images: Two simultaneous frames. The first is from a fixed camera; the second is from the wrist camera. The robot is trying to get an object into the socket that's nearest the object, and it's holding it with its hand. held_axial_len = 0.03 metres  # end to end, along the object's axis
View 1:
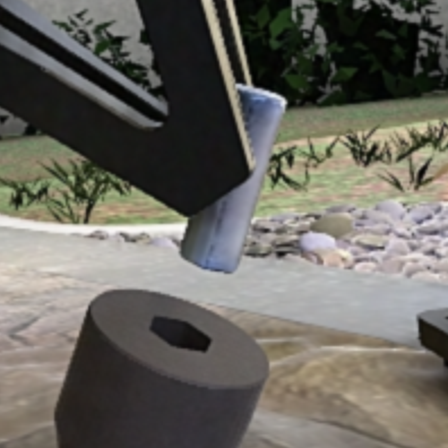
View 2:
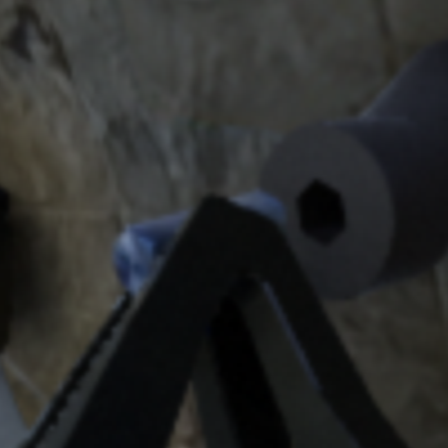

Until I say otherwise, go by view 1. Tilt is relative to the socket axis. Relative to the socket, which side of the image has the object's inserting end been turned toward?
Right
